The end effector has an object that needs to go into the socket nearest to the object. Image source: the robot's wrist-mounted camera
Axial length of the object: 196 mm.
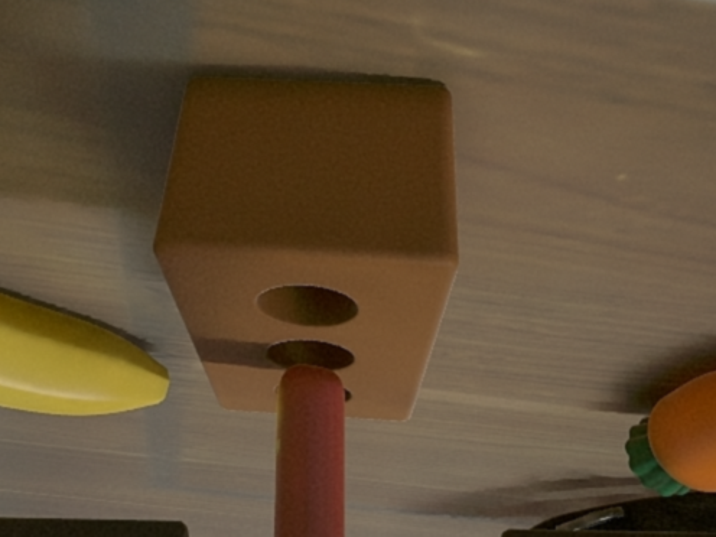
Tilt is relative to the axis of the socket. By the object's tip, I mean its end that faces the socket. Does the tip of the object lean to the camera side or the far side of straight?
It leans to the far side, by 3°.
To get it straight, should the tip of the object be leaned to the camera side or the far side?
Lean it 3° to the camera side.
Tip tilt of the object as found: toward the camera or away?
As found, the tip is tilted 3° away from the camera.
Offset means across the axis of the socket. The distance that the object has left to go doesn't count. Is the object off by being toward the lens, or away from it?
Away from the lens, 2 mm.
